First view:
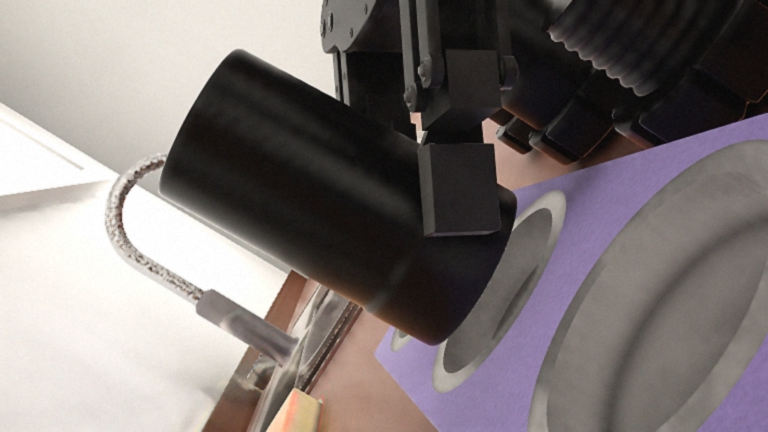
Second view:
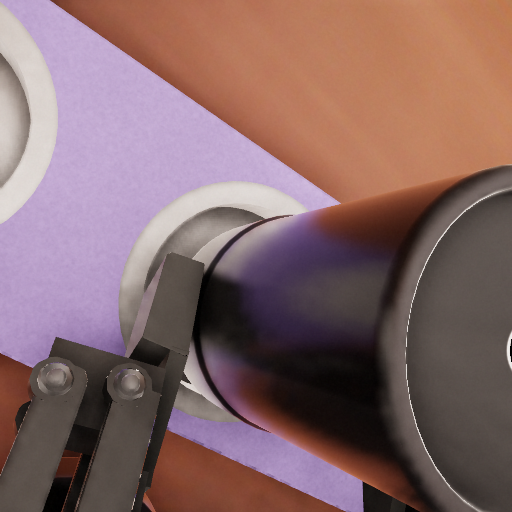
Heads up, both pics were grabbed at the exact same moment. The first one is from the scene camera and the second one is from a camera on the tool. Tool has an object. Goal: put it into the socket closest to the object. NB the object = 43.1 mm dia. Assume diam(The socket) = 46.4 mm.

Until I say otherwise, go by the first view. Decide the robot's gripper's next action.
Tilt the object's rear end 3° up in the image and 2° farther from the camera, pivoting on its leading end. Move the object 4.4 mm closer to the camera. Then slide it straight in.
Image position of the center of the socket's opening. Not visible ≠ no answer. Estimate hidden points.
[495, 289]
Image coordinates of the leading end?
[471, 268]
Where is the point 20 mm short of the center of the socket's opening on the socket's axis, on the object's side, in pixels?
[425, 246]
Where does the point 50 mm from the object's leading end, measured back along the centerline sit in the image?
[292, 171]
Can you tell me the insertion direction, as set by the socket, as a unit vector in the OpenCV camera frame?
[0.85, 0.53, 0.07]
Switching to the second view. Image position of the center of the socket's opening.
[240, 301]
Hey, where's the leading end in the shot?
[263, 319]
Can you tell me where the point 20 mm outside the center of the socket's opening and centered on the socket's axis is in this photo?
[275, 309]
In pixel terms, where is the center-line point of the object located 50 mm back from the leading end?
[398, 334]
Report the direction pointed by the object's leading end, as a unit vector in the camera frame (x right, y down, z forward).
[-0.38, 0.06, 0.92]
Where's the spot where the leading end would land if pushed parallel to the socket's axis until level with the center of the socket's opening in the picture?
[252, 315]
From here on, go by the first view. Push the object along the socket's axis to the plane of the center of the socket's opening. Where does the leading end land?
[493, 282]
